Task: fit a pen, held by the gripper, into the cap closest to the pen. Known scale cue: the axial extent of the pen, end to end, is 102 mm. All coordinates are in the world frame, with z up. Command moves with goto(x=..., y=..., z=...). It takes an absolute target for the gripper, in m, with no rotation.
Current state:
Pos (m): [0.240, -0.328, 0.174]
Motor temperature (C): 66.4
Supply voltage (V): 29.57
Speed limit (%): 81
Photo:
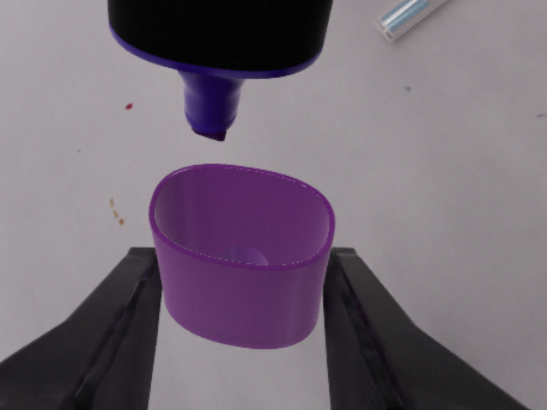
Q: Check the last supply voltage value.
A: 29.57 V

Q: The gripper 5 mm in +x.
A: goto(x=0.245, y=-0.328, z=0.174)
